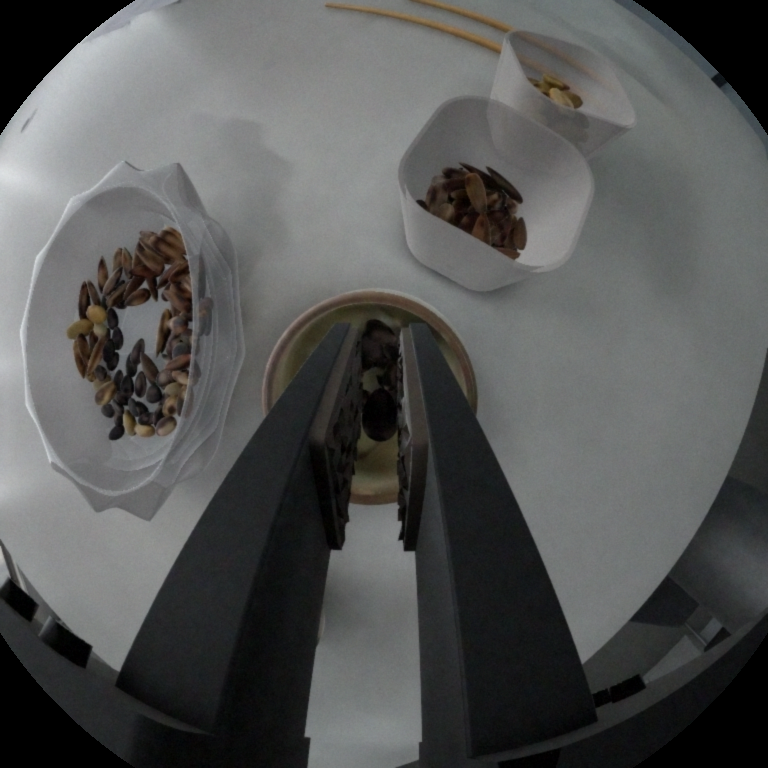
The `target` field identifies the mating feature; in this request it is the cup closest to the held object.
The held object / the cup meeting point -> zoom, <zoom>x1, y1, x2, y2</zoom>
<zoom>210, 210, 590, 590</zoom>
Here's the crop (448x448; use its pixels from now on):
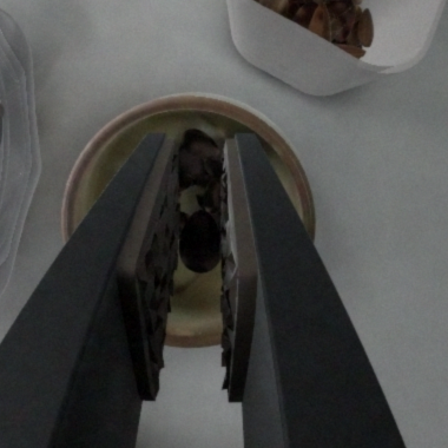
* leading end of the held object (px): (201, 241)
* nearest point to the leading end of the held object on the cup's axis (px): (183, 231)
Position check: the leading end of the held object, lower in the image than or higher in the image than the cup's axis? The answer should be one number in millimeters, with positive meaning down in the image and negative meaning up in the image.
2
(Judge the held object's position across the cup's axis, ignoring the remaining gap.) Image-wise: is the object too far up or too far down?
Too far down
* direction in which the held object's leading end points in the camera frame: [-0.05, 0.07, 1.00]
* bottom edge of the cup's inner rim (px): (186, 341)
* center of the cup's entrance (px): (184, 229)
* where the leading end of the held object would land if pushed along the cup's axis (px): (201, 238)
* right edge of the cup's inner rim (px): (306, 229)
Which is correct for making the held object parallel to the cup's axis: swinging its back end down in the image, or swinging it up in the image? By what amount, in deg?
down, 10°
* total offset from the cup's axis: 5 mm
